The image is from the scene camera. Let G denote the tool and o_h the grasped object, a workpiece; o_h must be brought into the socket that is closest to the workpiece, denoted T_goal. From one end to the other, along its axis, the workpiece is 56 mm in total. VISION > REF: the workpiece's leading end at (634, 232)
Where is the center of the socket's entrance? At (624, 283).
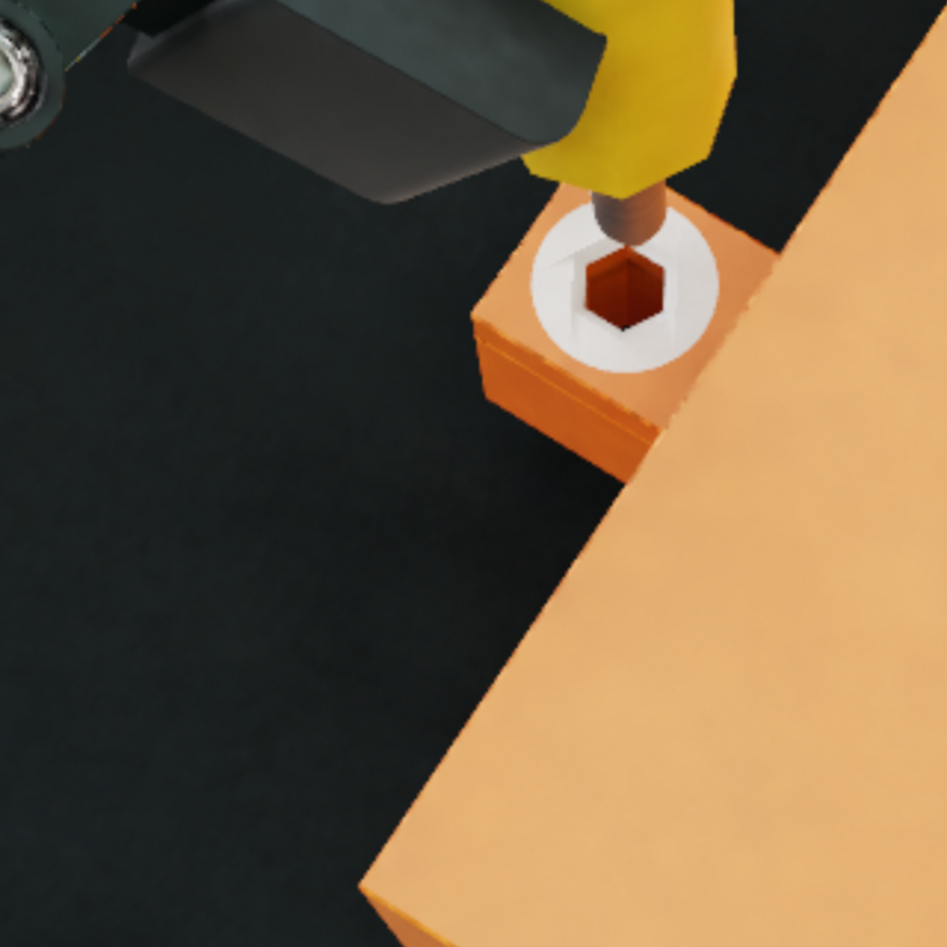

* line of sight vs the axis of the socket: 20 degrees
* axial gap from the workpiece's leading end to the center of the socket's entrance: 28 mm
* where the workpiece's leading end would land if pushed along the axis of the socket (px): (633, 361)
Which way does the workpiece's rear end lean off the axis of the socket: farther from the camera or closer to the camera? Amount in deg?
farther, 1 degree
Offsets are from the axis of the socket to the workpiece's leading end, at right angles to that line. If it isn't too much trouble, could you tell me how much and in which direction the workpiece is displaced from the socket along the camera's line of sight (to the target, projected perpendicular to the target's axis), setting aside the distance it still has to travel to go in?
7 mm toward the camera
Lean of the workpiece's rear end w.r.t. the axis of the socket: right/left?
left
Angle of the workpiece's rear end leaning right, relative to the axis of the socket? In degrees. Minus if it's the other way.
-3
